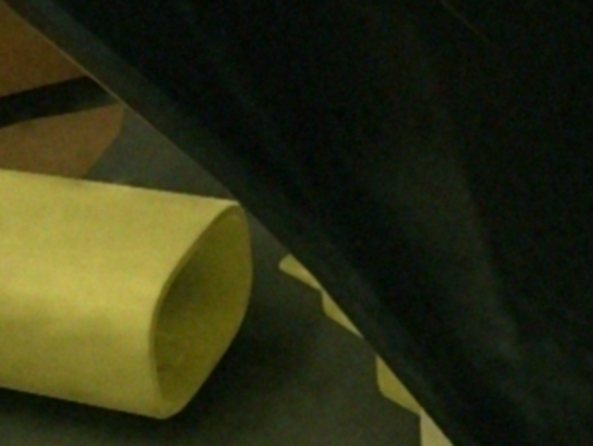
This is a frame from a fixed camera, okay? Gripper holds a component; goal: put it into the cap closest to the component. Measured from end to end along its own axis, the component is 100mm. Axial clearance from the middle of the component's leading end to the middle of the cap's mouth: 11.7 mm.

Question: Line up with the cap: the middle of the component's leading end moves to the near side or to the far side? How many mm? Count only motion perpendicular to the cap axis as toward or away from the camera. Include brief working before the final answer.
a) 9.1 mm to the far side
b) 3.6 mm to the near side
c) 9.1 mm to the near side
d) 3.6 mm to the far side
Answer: Leading end at [297, 255], cap at [204, 307]
Gap along the axis ≈ 11.7 mm
Pushed straight in, it lands at [176, 236]
Its miss has a component of 38.7 px to the near side
Scale that way ≈ 4.26 px/mm
Offset = 38.7 / 4.26 = 9.1 mm
Final answer: a
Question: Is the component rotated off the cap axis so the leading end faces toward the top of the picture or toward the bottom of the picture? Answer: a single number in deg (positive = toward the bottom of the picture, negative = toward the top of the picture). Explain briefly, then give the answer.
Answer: Leading end at [297, 255]
10 mm back along its center line: [384, 294]
If it were straight, that would be at [405, 272]
The difference has a component of 25.5 px toward the bottom of the picture
At about 11.67 px/mm, that's 25.5 / 11.67 = 2.2 mm
Its tail end leans asin(2.2 / 10) = 13° that way, so its leading end points toward the top of the picture
Final answer: -13
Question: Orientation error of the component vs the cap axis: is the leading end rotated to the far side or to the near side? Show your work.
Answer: If it were straight, the component would be seen about 71° from end-on
It's seen about 54° from end-on
Its tail end leans 71 - 54 = 17° to the near side, so its leading end points to the far side
Final answer: far side
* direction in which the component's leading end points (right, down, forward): [-0.77, -0.31, 0.55]
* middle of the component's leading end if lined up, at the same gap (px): [317, 326]
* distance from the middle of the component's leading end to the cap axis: 10.9 mm
